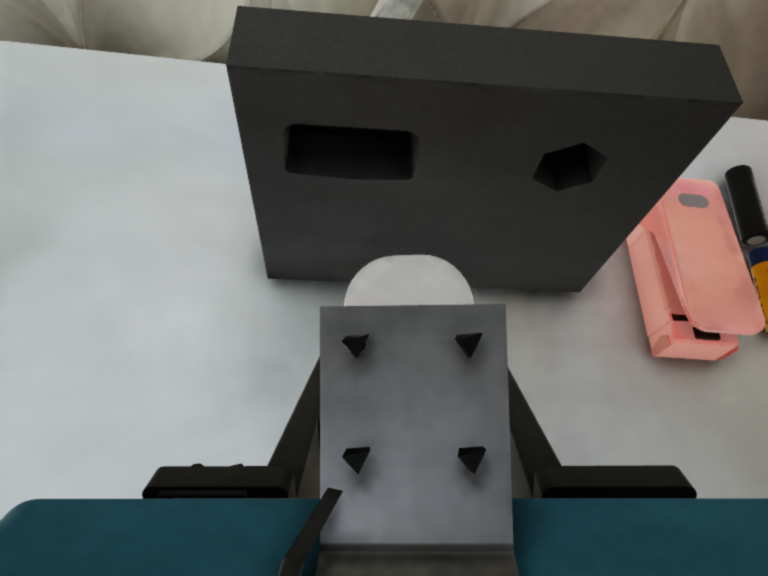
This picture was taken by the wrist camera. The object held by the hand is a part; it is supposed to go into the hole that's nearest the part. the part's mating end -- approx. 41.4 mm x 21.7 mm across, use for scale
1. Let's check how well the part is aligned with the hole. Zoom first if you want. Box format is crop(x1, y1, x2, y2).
crop(280, 0, 680, 400)
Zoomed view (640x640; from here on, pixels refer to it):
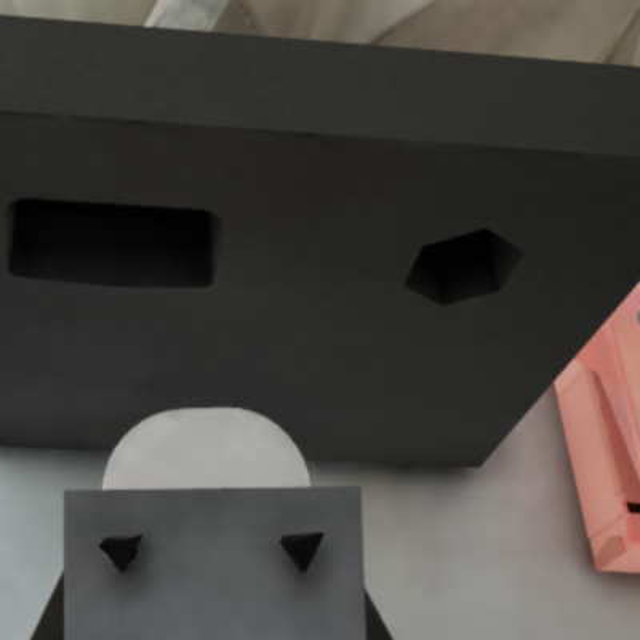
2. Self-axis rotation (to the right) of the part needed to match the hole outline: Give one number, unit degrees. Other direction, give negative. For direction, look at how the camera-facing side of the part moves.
10
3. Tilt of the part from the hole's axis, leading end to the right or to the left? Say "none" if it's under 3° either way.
none
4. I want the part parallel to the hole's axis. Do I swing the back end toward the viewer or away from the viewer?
Toward
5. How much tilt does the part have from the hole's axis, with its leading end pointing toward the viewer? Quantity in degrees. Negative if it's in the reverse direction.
15
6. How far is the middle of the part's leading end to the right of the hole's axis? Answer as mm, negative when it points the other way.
20
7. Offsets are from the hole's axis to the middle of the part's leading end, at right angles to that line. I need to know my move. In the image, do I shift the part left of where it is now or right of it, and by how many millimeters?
Left of it, 20 mm
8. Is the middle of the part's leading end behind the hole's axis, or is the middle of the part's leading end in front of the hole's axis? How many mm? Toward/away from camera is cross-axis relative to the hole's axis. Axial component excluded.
Behind, 14 mm
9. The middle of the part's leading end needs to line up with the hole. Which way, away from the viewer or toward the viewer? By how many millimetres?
Toward, 14 mm
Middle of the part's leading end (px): (204, 416)
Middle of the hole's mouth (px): (113, 247)
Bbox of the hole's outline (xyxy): [3, 198, 223, 287]
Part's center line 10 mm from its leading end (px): (205, 462)
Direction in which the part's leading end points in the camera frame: [-0.01, -0.98, 0.22]
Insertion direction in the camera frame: [0.00, -0.88, 0.47]
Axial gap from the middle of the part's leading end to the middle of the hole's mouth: 33 mm
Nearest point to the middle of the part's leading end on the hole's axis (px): (108, 378)
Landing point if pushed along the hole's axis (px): (201, 291)
